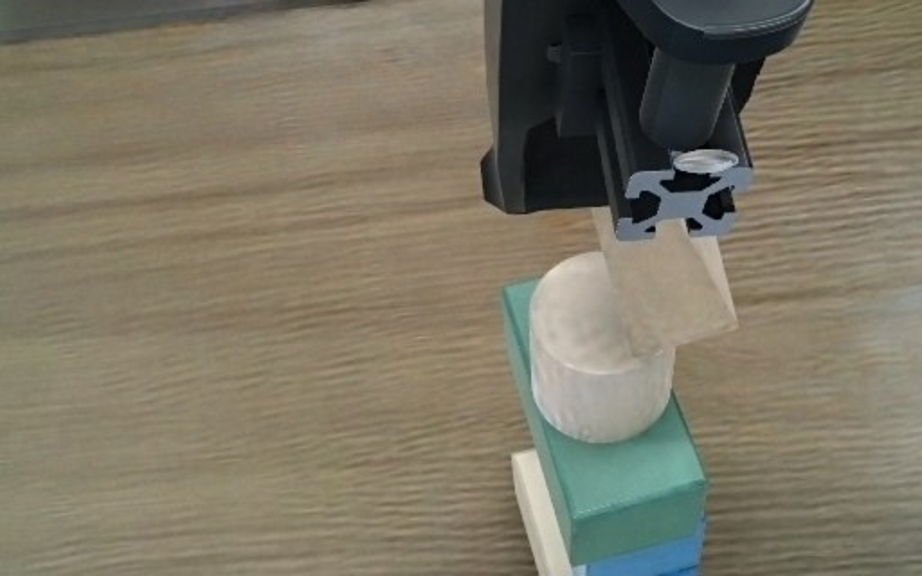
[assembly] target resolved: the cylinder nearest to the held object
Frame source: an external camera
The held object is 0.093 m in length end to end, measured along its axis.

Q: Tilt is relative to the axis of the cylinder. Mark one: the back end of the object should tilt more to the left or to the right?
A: right
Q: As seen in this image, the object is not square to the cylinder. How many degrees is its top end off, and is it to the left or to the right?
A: 14 degrees, to the left
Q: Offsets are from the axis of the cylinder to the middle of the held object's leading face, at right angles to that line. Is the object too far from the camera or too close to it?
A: Too far from the camera, by 2.9 mm.
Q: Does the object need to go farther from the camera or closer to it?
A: Closer to the camera, by 2.9 mm.
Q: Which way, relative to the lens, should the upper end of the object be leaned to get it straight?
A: Away from the lens
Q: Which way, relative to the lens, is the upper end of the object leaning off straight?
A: Toward the lens
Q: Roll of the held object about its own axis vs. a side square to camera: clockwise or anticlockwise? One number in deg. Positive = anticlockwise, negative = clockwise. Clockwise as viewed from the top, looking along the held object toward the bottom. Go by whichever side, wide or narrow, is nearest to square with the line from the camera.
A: -9
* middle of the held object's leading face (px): (668, 284)
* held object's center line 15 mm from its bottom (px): (652, 246)
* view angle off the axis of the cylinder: 32 deg
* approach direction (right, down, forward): [0.09, 0.55, 0.83]
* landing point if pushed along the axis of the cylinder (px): (666, 301)
